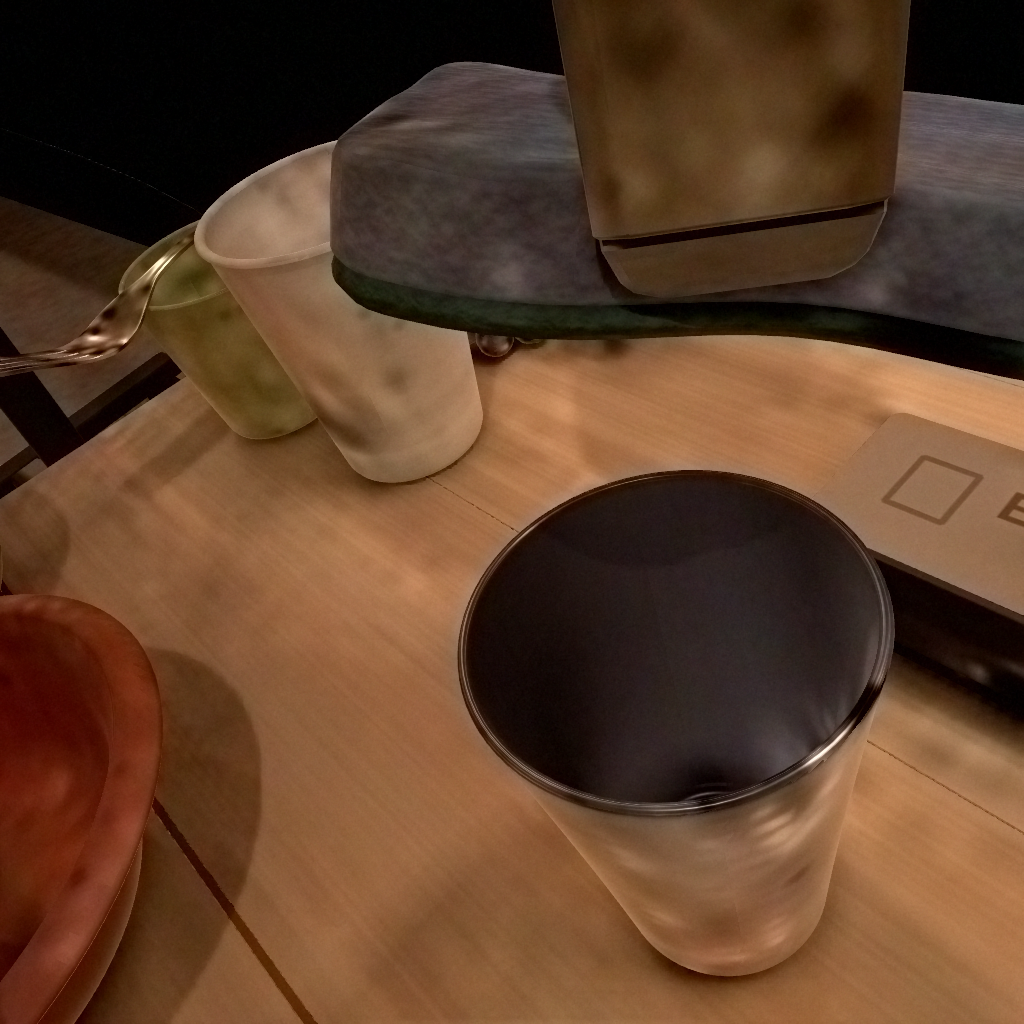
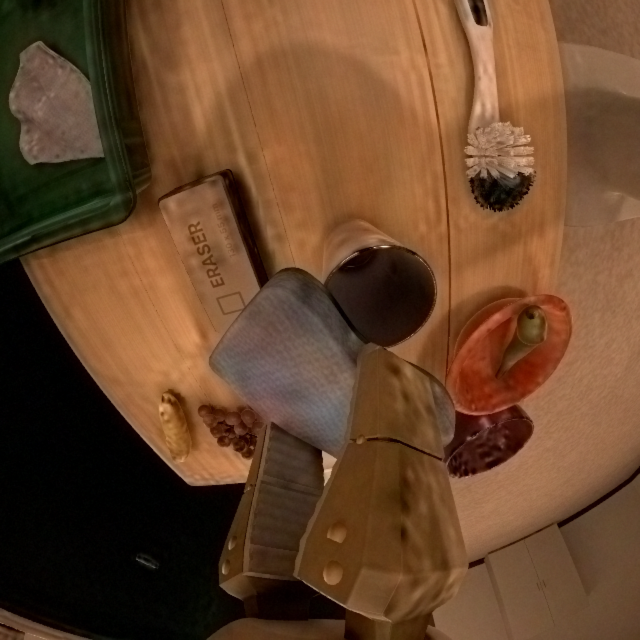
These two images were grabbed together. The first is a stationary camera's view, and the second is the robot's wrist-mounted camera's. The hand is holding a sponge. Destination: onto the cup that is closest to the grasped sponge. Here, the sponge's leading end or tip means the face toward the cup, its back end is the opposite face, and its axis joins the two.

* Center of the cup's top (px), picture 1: [662, 614]
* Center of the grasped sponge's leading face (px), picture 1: [730, 263]
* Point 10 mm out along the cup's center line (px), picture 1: [653, 576]
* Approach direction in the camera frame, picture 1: [0.25, 0.70, 0.67]
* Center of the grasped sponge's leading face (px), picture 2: [339, 378]
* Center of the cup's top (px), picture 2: [380, 303]
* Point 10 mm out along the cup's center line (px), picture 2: [385, 312]
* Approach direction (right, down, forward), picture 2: [-0.09, -0.55, 0.83]
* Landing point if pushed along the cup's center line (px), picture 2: [328, 322]
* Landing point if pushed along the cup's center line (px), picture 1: [755, 489]
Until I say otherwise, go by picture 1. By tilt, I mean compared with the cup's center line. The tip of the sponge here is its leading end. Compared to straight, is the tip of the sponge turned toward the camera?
Yes
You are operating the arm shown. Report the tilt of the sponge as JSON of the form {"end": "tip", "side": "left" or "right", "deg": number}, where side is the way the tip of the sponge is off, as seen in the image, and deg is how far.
{"end": "tip", "side": "left", "deg": 16}
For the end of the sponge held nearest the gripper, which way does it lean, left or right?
right
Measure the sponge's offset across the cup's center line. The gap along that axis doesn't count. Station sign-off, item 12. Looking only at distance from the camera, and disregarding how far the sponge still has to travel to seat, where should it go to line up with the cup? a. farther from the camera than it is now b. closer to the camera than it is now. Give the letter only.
b
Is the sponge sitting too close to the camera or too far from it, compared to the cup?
Too far
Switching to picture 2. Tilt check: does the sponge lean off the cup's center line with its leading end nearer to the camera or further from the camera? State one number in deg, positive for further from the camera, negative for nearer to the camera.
7
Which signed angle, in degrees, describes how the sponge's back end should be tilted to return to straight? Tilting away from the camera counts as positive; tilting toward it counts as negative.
+7°
